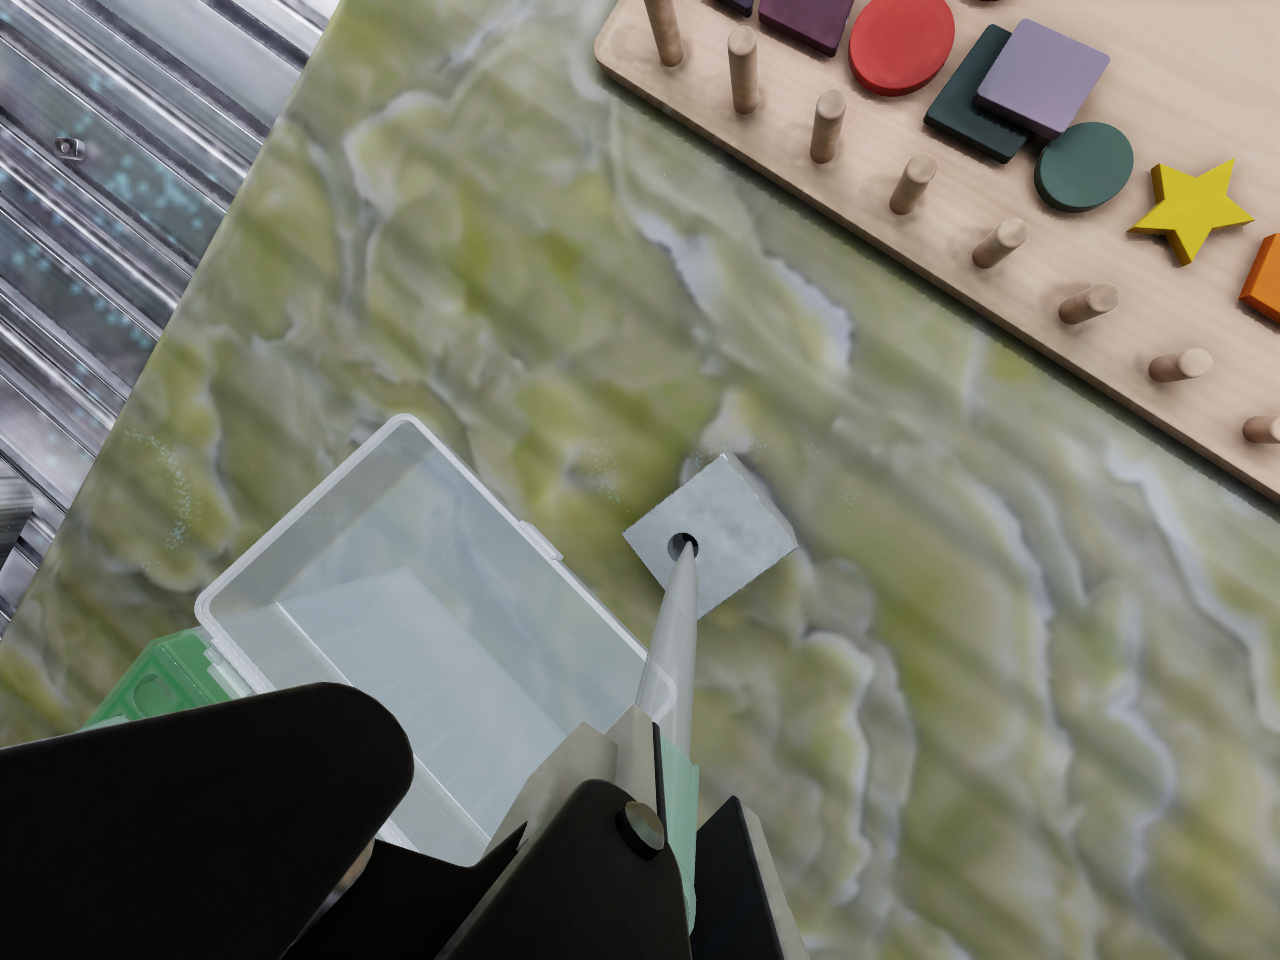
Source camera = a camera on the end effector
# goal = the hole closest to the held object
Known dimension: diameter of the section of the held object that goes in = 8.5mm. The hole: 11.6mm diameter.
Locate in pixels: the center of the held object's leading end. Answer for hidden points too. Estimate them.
[689, 543]

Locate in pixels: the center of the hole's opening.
[682, 548]

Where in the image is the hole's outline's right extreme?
[698, 548]

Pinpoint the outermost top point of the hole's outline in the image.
[682, 532]

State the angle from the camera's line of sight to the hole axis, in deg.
12°

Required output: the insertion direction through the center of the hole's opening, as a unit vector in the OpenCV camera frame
[0.20, -0.06, 0.98]

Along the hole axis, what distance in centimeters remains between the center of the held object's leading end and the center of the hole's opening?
Hard to tell from nearly end-on: about 0.00 to 2.40 cm. A look from the side would settle it.

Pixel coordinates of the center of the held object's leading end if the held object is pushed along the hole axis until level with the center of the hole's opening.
[691, 541]

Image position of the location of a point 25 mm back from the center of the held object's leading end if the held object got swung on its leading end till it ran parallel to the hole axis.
[679, 556]

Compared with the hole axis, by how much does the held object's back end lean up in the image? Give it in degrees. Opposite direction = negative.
-7

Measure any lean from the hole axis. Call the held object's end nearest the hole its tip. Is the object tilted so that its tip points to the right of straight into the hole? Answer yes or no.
no

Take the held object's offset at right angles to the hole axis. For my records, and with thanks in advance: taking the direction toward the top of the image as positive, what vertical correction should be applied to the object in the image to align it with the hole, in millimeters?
-2.6 mm

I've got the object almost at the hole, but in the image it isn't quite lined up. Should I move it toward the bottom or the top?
bottom

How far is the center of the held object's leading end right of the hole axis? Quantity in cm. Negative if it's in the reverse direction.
0.30
